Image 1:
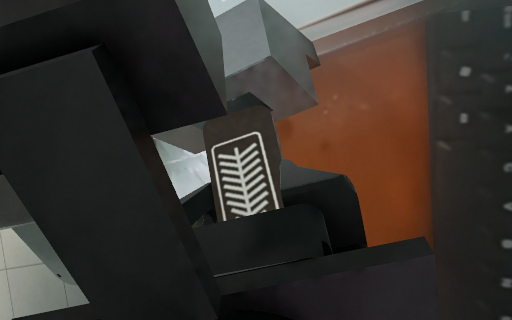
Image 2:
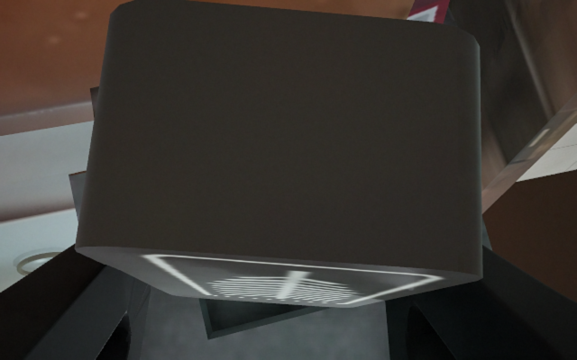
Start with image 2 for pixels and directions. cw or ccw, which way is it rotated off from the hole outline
cw
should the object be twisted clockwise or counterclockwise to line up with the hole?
counterclockwise
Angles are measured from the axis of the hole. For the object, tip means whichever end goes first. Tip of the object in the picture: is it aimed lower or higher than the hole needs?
lower
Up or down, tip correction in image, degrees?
Up 6°
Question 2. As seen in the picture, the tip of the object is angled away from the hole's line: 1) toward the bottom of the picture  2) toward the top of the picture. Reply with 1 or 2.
1
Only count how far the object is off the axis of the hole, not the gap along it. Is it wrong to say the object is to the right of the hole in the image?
Yes
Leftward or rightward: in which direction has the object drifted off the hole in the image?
Leftward
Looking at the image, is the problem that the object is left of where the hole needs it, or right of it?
It's left of it.
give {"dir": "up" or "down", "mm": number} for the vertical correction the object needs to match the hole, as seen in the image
{"dir": "down", "mm": 1}
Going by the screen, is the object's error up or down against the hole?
The error is up on the screen.
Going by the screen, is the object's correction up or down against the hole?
The correction is down on the screen.
